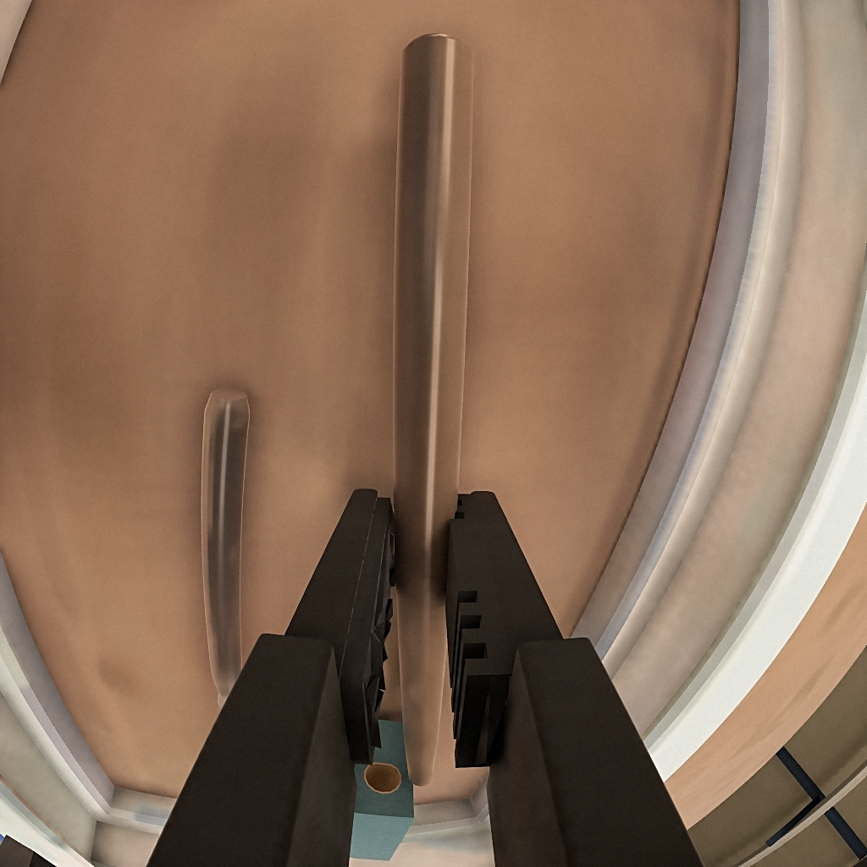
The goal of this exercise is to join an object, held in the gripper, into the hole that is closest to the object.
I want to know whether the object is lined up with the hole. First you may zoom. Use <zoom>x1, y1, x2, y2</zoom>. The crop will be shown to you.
<zoom>330, 640, 520, 830</zoom>
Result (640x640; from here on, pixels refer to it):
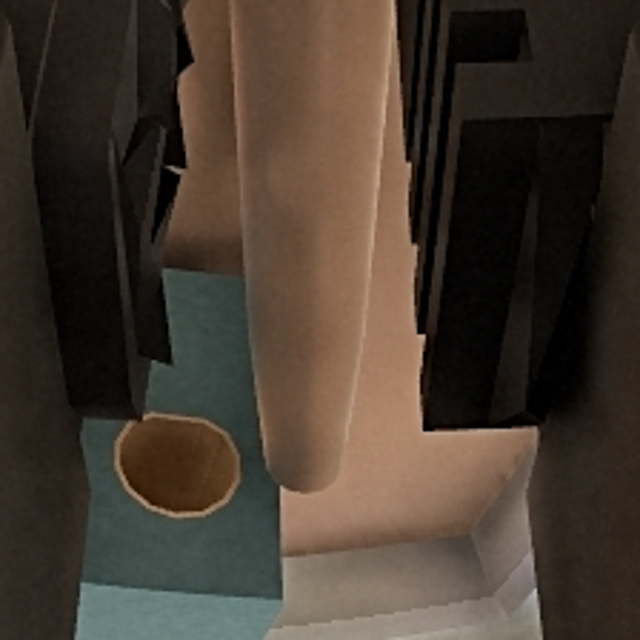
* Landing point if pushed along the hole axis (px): (296, 485)
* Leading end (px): (304, 468)
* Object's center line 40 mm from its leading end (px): (308, 154)

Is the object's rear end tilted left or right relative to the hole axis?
Left
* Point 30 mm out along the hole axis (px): (244, 261)
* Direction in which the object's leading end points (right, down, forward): [-0.03, 0.95, 0.32]
